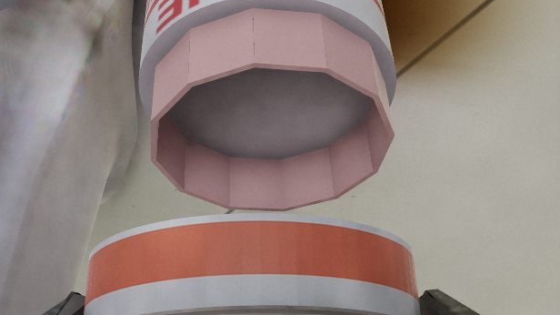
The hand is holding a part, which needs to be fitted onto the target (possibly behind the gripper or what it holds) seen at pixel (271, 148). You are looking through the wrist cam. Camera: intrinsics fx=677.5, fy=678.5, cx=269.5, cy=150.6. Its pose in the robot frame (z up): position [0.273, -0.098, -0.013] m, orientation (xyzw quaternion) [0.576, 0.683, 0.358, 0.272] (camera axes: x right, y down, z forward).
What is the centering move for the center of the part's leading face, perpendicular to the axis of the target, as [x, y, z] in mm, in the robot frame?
[3.5, 6.1, 0.0]
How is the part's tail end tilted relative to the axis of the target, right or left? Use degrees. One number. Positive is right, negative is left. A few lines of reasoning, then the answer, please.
Leading end at [253, 266]
10 mm back along its center line: [253, 313]
If it were straight, that would be at [254, 310]
The difference has a component of 0.9 px left
At about 4.84 px/mm, that's 0.9 / 4.84 = 0.2 mm
Its tail end leans asin(0.2 / 10) = 1° that way, so its leading end points right
Answer: -1
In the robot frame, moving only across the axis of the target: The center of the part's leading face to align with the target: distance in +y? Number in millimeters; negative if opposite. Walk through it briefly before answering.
Move right ≈ 5.3 mm, along [-0.20, 0.98, 0.00]
Move away from the camera ≈ 4.7 mm, along [0.98, 0.20, 0.00]
y: 5.3 × 0.98 + 4.7 × 0.2 = 6.1 mm
Answer: 6.1
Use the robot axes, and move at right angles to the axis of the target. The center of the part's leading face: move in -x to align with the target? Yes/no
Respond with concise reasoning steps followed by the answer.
Move right ≈ 5.3 mm, along [-0.20, 0.98, 0.00]
Move away from the camera ≈ 4.7 mm, along [0.98, 0.20, 0.00]
x: 5.3 × -0.2 + 4.7 × 0.98 = 3.5 mm
Answer: No
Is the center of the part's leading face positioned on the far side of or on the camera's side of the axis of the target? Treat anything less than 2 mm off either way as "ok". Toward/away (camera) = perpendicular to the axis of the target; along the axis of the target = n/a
Camera's side
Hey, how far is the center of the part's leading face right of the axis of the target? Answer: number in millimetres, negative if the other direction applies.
-5.3
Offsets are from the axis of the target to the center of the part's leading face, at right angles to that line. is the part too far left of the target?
yes
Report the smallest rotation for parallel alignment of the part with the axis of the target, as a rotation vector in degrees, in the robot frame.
[1, -12, 0]
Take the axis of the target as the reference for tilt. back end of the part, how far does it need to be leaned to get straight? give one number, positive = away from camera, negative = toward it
-12°
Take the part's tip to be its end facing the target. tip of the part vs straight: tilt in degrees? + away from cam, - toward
-12°
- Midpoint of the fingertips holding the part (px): [253, 288]
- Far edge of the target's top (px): [272, 212]
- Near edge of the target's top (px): [269, 62]
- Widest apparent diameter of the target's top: 244 px
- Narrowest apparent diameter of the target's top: 147 px
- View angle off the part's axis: 75°
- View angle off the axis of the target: 53°
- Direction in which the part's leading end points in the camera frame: [-0.02, -0.91, 0.42]
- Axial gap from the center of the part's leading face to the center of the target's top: 34.8 mm
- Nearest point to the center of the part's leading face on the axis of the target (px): [277, 275]
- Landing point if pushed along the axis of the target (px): [249, 137]
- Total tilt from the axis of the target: 12°
